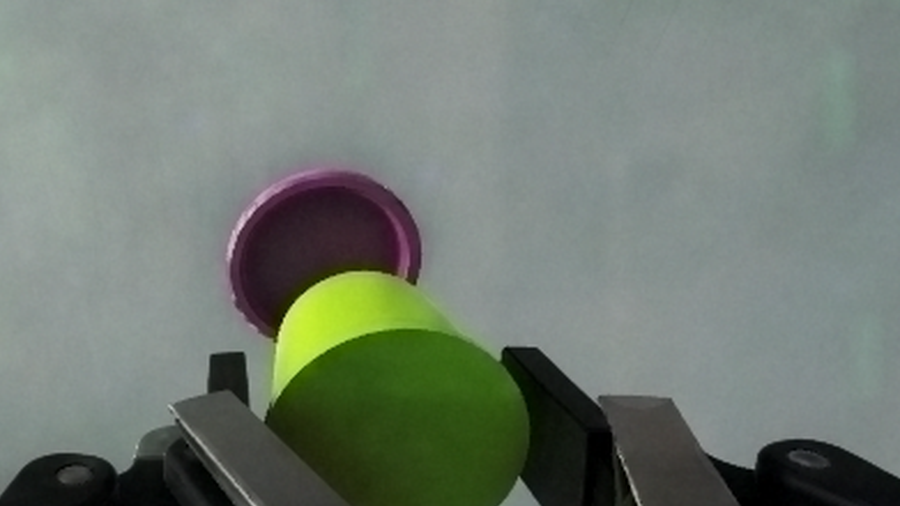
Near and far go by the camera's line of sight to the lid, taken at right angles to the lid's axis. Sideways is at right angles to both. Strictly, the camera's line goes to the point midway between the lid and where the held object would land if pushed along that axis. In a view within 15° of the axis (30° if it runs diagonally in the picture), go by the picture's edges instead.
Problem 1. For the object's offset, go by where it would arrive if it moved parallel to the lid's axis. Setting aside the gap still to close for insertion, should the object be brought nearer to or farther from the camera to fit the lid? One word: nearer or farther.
nearer

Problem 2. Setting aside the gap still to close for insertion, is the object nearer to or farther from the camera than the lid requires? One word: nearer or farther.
farther

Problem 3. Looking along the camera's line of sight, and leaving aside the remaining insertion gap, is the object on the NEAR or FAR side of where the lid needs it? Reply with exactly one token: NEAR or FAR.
FAR
